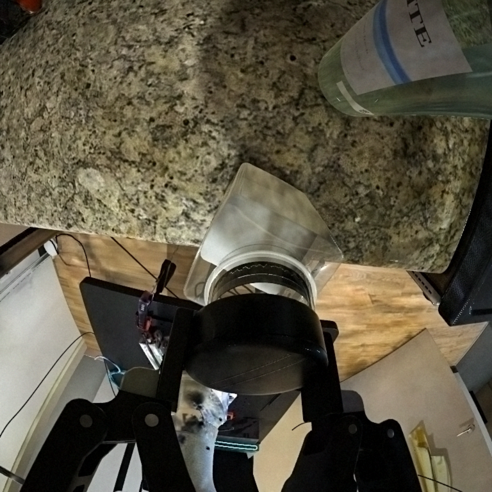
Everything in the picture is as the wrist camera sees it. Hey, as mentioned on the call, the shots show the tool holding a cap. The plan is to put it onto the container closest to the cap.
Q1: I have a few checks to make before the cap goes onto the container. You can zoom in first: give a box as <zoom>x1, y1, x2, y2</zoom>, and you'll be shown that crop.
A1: <zoom>110, 190, 360, 440</zoom>
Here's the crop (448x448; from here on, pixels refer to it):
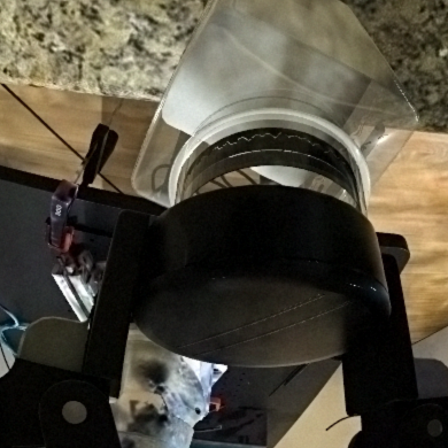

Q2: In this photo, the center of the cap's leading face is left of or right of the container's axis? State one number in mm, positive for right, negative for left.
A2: -2.3

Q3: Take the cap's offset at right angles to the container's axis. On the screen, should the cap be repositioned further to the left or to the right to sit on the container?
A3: It should be repositioned further to the right.

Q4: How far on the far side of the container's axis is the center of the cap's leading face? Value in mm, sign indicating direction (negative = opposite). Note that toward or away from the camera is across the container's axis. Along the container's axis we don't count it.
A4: 0.4

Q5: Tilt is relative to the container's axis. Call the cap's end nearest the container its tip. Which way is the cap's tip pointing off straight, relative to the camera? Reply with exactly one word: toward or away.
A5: toward
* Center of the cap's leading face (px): (261, 257)
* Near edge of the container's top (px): (271, 159)
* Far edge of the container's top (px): (269, 299)
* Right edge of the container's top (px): (369, 237)
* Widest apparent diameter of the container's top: 198 px
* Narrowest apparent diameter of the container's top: 138 px
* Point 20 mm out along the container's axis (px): (270, 307)
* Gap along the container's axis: 5.3 mm
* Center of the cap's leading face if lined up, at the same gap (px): (270, 256)
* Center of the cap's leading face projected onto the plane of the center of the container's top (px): (261, 242)
